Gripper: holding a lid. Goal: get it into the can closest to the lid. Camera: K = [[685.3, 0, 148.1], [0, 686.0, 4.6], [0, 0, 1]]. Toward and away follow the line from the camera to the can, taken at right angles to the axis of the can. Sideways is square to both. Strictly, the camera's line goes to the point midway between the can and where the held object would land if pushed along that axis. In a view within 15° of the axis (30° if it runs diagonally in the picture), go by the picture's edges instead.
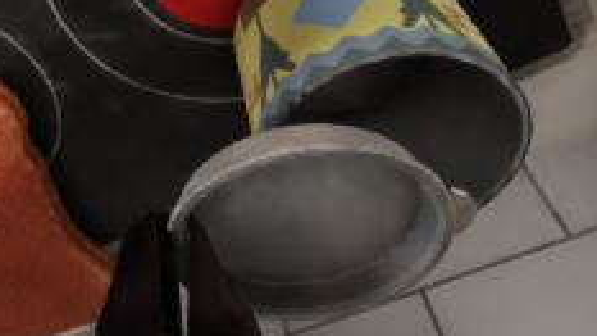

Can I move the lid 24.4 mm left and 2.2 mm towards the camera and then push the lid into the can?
No. That move goes the wrong way. Tilt the lid's rear end 3° towards the camera, pivoting on its leading end. Shift the lid 24.4 mm right and 2.2 mm towards the camera. Then guide it straight in.
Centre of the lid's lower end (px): (300, 209)
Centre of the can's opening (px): (393, 156)
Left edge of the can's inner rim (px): (272, 189)
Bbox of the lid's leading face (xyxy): [178, 123, 425, 278]
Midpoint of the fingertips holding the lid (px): (178, 251)
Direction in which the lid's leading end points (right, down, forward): [-0.01, -0.59, 0.81]
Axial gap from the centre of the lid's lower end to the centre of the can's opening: 6.0 mm
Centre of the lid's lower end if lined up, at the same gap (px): (401, 175)
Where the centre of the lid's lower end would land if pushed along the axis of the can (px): (295, 189)
